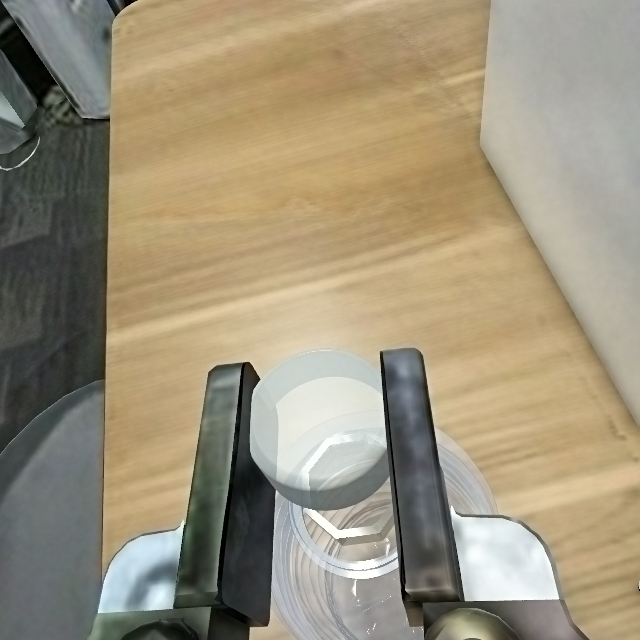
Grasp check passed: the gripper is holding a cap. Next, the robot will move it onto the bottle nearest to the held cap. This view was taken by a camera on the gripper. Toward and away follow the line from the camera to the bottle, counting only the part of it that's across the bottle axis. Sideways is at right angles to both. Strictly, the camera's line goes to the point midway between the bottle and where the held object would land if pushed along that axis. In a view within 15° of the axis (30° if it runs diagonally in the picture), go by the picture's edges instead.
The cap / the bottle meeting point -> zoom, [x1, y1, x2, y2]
[190, 330, 470, 610]
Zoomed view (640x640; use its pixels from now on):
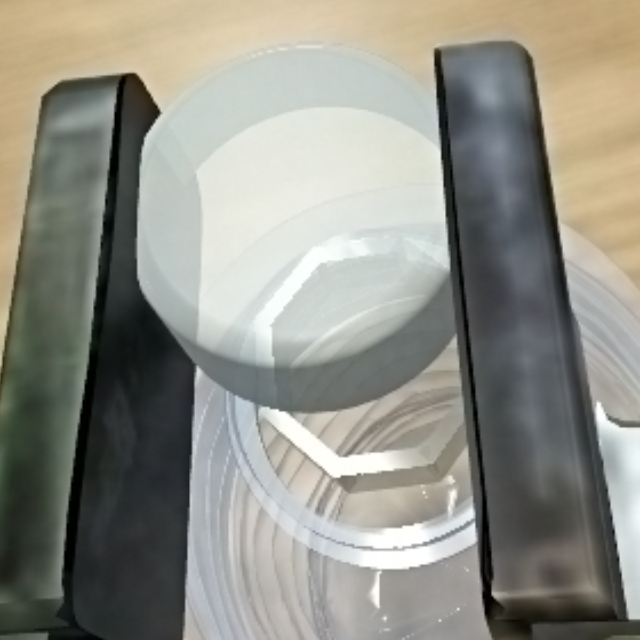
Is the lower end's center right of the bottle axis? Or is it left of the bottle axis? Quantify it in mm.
0.0 mm
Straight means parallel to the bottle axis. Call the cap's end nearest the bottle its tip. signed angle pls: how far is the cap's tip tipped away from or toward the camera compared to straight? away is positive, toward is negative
-4°
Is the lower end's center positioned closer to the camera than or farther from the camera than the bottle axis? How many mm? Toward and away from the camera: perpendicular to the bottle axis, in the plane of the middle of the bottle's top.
farther, 5.8 mm
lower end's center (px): [317, 248]
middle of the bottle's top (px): [368, 350]
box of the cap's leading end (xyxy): [159, 107, 481, 412]
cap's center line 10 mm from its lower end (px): [294, 190]
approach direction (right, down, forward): [0.18, 0.52, 0.83]
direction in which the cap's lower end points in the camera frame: [0.18, 0.59, 0.79]
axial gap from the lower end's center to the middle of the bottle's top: 10.6 mm
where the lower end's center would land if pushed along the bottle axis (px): [338, 290]
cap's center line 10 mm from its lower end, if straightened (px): [293, 200]
